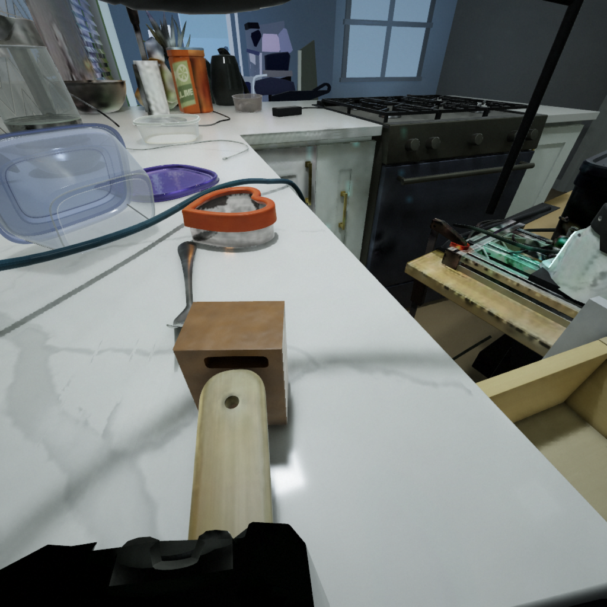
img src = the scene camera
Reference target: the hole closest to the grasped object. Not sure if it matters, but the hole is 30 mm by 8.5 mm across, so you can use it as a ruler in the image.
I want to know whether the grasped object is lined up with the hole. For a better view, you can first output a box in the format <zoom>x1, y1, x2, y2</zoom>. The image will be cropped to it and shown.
<zoom>130, 290, 360, 520</zoom>
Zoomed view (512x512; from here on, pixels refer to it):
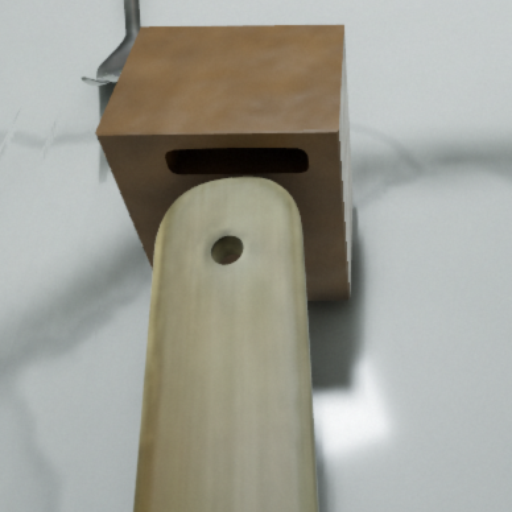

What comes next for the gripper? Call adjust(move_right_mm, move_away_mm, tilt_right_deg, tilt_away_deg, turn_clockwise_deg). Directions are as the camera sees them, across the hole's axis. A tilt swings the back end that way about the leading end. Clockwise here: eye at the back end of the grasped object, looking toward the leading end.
adjust(0.4, -4.0, -8, 1, 0)
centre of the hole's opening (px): (237, 161)
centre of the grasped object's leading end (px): (230, 183)
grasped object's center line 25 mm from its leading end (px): (229, 294)
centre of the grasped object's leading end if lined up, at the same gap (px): (235, 171)
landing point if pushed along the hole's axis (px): (233, 172)
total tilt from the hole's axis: 8.5°
